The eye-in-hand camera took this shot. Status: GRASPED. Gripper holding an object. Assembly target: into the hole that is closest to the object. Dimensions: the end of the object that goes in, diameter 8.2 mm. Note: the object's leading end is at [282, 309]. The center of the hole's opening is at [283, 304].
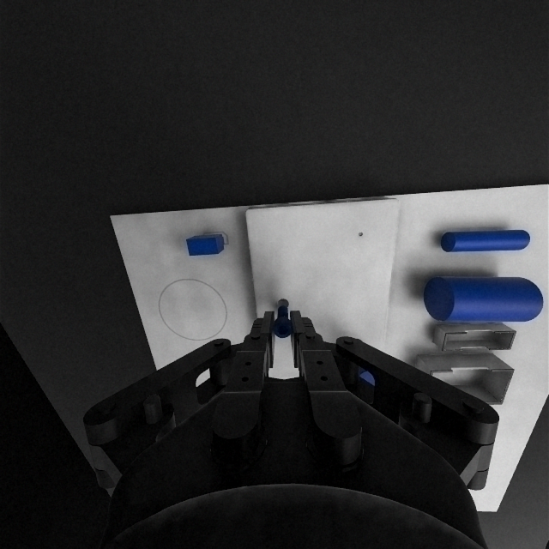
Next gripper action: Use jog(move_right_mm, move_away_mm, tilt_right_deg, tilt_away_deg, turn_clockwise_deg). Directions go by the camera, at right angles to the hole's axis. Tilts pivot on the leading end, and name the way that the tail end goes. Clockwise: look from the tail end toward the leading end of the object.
jog(0.0, -4.3, 0, -2, 0)

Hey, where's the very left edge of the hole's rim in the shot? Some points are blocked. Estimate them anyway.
[277, 303]

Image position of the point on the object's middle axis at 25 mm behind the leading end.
[282, 328]

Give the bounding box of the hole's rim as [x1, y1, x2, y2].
[277, 299, 288, 308]

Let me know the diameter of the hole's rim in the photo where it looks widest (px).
11 px

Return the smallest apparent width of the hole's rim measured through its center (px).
10 px

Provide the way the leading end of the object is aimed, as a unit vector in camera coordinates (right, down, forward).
[0.05, -0.36, 0.93]

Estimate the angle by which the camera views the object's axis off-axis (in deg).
30 degrees

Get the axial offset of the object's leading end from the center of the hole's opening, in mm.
2 mm

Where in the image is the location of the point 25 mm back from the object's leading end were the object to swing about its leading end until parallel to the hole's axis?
[282, 327]

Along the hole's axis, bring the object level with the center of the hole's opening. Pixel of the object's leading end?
[282, 308]
